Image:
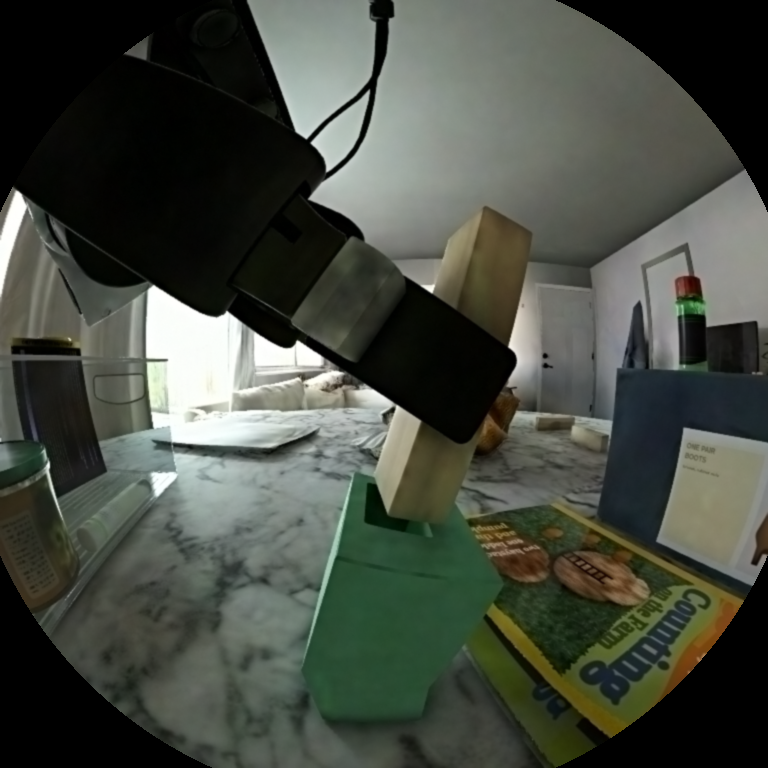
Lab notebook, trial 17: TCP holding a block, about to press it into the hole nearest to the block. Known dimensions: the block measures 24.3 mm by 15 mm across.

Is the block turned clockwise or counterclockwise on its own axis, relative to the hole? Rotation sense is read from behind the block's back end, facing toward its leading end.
Counterclockwise
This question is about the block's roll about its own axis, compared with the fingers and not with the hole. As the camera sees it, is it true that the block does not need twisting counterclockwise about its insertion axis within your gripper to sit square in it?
Yes
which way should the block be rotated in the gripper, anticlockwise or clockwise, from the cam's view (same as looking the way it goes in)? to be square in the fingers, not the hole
clockwise
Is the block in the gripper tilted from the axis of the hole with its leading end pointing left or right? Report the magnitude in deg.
2° left
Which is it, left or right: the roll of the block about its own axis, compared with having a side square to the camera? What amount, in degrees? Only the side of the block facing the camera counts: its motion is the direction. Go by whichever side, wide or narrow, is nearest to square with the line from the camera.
23° right
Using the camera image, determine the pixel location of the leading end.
(405, 498)
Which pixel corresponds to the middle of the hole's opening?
(395, 507)
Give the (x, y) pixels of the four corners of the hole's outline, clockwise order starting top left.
(367, 482), (418, 494), (433, 537), (364, 523)
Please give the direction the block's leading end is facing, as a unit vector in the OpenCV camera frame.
[-0.31, 0.95, 0.04]
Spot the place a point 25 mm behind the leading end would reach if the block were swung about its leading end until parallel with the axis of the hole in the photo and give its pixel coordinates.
(433, 411)
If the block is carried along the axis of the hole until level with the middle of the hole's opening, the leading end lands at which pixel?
(402, 507)
